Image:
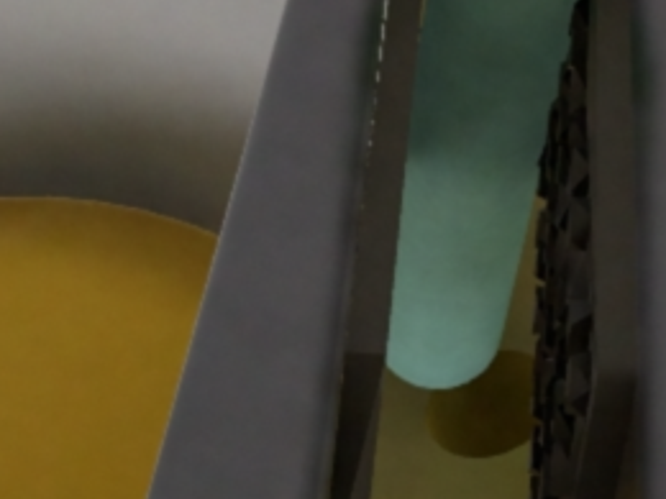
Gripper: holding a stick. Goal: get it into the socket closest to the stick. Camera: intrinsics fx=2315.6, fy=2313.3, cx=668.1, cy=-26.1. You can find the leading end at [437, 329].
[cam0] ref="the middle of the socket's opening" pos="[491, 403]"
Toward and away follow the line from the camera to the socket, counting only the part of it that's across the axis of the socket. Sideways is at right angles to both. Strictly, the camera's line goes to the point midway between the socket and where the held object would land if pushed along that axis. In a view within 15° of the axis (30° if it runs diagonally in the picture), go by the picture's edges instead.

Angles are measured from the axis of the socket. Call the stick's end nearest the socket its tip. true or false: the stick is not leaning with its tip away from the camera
false

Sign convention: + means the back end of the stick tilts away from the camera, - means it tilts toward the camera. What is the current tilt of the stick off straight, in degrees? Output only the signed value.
-26

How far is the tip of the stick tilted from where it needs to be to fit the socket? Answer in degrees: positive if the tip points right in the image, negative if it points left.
-12°

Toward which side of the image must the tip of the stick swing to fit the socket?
Right

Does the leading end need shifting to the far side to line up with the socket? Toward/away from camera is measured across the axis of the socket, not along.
No

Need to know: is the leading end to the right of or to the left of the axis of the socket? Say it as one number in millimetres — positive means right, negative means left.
-2

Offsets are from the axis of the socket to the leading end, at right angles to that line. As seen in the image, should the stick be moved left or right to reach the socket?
Right
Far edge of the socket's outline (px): [472, 357]
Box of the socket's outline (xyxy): [425, 350, 557, 457]
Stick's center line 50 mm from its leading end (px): [492, 52]
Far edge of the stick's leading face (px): [420, 271]
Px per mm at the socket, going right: 12.0
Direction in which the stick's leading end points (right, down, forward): [-0.16, 0.49, 0.86]
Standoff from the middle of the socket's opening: 6 mm
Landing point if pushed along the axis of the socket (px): [455, 373]
